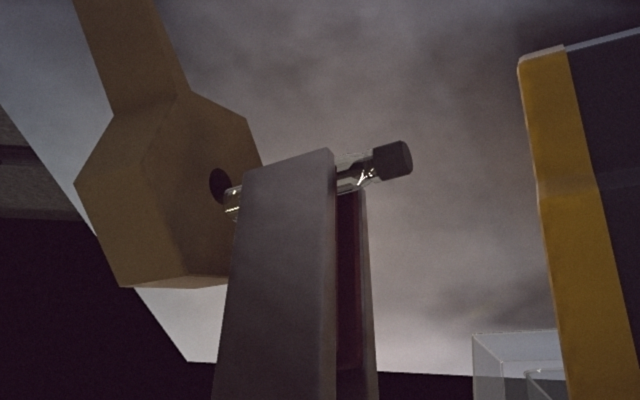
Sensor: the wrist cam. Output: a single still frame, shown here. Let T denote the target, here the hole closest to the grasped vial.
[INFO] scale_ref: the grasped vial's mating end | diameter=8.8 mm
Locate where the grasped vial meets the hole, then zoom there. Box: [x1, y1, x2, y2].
[170, 100, 320, 250]
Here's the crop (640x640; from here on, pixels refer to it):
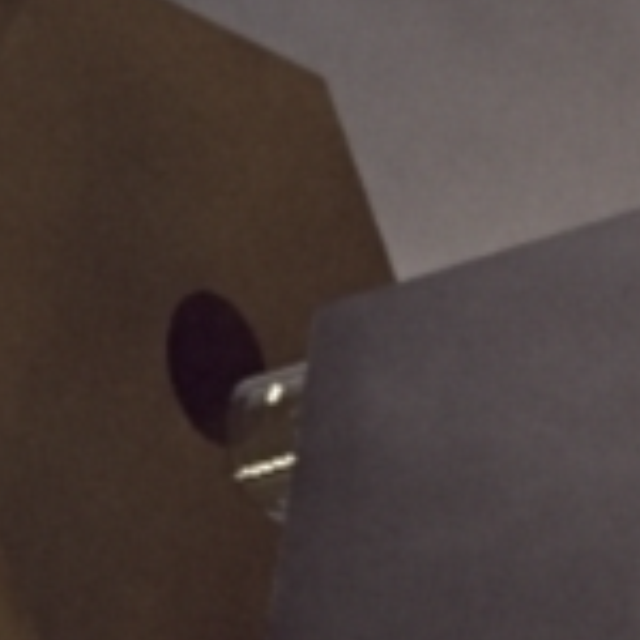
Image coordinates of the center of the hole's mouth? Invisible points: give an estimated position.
[218, 369]
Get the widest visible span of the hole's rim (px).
161 px
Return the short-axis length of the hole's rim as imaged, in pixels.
95 px
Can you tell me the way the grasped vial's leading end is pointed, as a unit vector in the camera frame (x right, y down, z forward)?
[-0.88, 0.23, 0.41]
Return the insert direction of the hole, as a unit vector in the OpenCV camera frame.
[-0.88, 0.19, 0.44]
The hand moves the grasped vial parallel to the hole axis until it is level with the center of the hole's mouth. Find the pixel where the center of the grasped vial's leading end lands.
[234, 457]
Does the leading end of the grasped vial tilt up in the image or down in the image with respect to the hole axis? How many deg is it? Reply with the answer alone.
Down, 2 degrees
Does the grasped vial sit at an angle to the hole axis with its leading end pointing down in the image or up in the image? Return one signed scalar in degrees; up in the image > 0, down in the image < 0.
-2
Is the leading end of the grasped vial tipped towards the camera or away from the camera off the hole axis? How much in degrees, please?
Towards, 2 degrees
